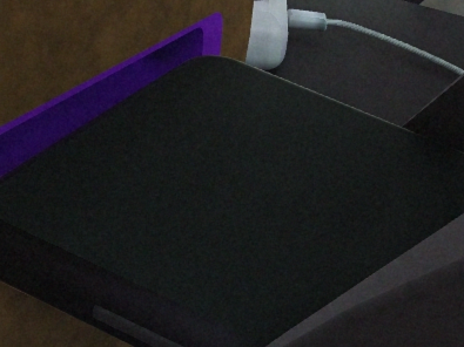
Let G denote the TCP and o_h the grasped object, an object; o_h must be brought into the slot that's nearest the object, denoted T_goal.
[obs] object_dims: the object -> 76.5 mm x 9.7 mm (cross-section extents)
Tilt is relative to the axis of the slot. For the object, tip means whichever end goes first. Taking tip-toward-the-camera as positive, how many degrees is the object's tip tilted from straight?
4 degrees
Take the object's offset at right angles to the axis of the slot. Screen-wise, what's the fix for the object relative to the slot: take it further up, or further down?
Take it further up on the screen.
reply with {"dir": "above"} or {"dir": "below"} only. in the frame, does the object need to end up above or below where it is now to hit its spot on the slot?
{"dir": "above"}
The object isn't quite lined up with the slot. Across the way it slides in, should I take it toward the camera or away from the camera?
away
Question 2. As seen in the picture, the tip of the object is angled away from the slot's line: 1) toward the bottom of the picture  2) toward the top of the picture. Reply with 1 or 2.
2
